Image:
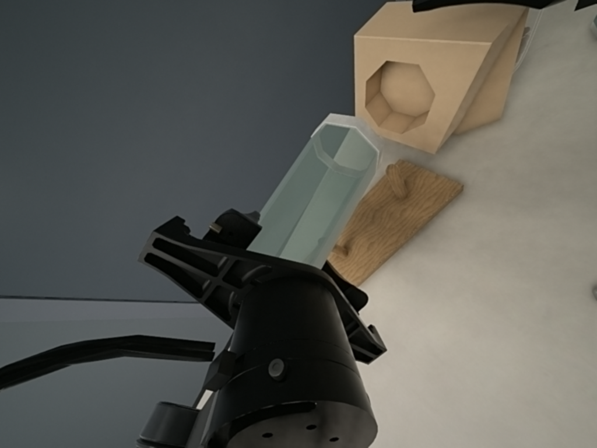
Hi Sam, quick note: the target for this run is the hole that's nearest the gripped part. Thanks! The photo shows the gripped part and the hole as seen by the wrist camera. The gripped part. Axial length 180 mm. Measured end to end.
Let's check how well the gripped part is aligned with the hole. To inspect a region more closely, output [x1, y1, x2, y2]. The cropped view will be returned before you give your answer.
[200, 0, 510, 310]
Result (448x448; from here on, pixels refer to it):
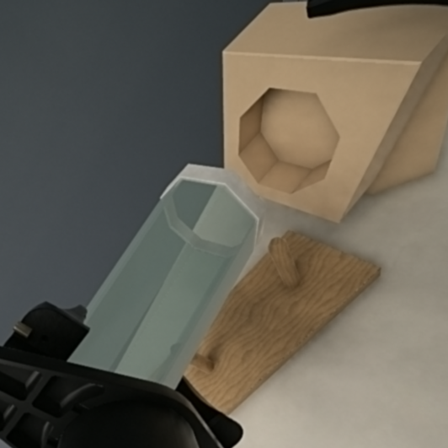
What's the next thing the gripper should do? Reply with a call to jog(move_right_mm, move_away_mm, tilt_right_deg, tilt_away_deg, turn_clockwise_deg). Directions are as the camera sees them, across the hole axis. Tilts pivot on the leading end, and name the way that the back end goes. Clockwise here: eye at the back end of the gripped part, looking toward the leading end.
jog(5.7, -1.0, -9, 5, 0)
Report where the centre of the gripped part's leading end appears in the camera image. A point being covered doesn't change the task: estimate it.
(213, 212)
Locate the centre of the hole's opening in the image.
(281, 147)
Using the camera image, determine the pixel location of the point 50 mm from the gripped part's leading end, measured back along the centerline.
(182, 262)
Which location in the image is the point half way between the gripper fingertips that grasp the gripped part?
(122, 350)
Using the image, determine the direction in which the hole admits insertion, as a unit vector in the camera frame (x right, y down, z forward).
[0.66, -0.74, 0.10]
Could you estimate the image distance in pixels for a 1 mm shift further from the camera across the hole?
1.2
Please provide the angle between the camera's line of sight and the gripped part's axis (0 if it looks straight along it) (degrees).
52°
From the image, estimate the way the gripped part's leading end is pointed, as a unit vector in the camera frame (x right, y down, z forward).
[0.52, -0.83, 0.18]
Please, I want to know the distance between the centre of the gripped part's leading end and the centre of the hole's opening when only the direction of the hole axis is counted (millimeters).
80.6 mm
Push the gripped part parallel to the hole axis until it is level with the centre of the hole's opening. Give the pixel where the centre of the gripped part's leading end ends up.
(275, 143)
